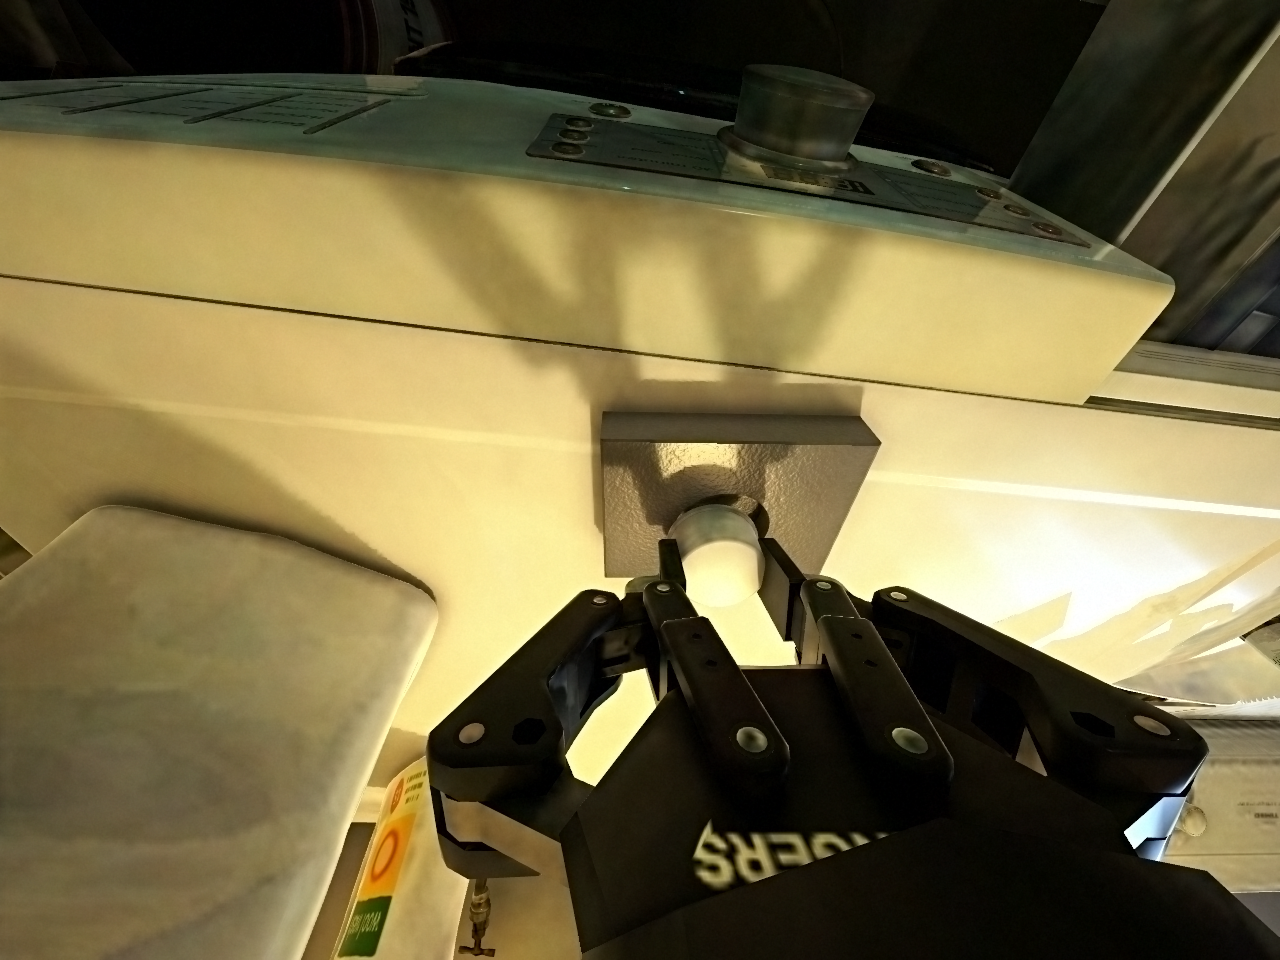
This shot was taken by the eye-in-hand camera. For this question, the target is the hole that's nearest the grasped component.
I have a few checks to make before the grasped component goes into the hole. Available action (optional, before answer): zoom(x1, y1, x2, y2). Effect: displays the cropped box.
zoom(640, 430, 830, 620)
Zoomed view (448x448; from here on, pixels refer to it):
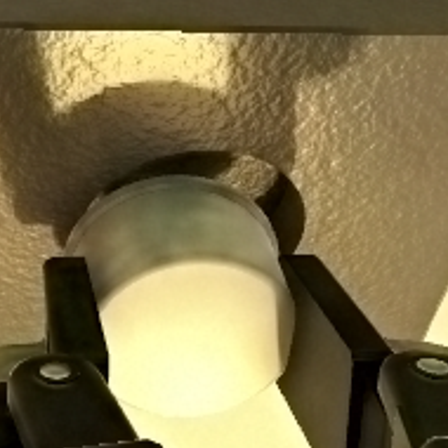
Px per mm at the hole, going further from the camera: 3.8
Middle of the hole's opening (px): [191, 233]
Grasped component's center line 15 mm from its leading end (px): [183, 320]
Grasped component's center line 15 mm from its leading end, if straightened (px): [183, 332]
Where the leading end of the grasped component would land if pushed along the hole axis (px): [163, 238]
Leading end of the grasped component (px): [169, 263]
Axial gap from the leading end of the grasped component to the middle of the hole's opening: 6.2 mm
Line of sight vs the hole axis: 47 degrees
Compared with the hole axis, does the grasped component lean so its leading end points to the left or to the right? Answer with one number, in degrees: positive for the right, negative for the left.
-2
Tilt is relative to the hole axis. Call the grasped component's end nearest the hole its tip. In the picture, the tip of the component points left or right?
left
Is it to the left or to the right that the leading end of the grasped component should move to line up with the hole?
Right
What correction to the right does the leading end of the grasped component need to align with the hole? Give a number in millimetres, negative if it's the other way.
+5.1
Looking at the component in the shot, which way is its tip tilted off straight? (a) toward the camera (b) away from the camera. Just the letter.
b
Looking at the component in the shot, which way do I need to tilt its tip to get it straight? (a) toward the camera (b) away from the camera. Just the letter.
a
